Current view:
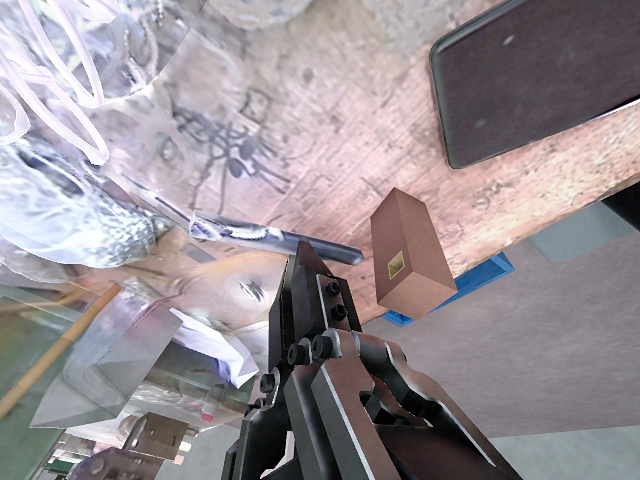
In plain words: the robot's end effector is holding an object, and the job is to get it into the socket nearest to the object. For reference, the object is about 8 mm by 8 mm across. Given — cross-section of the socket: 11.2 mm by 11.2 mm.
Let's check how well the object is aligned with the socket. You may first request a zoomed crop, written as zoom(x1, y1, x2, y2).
zoom(300, 210, 420, 330)
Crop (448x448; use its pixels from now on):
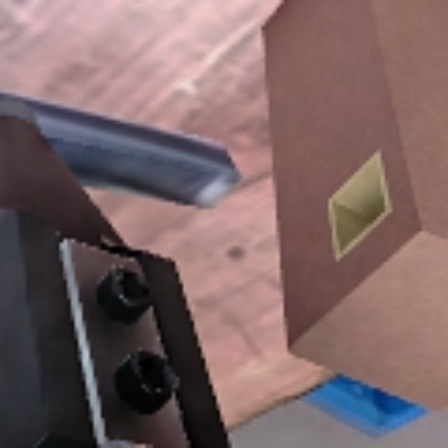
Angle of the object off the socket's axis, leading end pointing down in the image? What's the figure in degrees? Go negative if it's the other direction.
-8
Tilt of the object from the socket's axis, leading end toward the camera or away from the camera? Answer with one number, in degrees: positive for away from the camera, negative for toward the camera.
+24
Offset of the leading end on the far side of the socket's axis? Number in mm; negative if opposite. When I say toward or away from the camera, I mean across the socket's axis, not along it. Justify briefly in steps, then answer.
Leading end at x=217, y=175, socket at x=357, y=205
Gap along the axis ≈ 16.2 mm
Pushed straight in, it lands at x=300, y=212
Its miss has a component of 49.0 px away from the camera
Scale that way ≈ 3.04 px/mm
Offset = 49.0 / 3.04 = 16.1 mm
Final answer: +16.1
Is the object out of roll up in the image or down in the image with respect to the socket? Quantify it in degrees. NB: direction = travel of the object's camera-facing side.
Can't tell exactly from this view: probably between 23 degrees up and 9 degrees down. I'd look again from closer, or from another side.
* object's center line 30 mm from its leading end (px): x=72, y=146
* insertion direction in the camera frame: [0.89, 0.39, 0.22]
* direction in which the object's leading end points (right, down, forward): [0.79, 0.18, 0.58]
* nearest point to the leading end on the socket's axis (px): x=267, y=164
